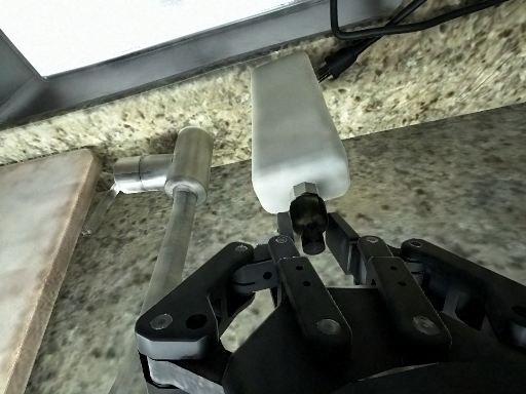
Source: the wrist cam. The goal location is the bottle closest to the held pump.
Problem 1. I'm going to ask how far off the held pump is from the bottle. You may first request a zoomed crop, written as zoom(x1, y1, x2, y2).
zoom(260, 160, 370, 270)
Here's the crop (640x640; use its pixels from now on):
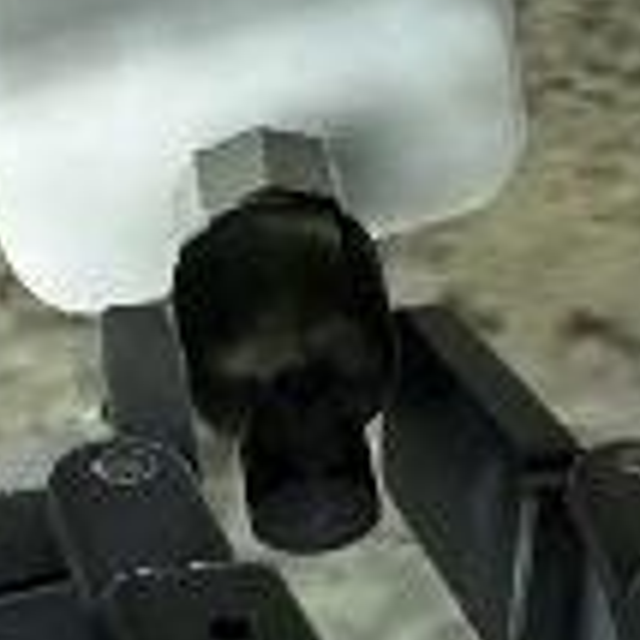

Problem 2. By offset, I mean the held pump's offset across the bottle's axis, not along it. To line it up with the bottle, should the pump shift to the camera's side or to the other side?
the camera's side

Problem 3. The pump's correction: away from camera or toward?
Toward the camera.

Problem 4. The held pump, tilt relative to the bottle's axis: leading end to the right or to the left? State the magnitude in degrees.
0.7 degrees right

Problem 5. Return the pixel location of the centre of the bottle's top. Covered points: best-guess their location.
x=267, y=247

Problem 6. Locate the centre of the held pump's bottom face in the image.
x=275, y=277

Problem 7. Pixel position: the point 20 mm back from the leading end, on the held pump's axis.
x=300, y=430

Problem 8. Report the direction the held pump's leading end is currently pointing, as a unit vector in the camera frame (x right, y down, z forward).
[-0.02, -0.76, 0.65]

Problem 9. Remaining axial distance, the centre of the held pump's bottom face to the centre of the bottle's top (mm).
2.0 mm

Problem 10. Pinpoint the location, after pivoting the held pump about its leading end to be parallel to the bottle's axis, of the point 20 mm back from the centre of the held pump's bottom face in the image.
x=302, y=427

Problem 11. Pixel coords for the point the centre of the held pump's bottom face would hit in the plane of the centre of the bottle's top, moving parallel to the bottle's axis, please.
x=272, y=263
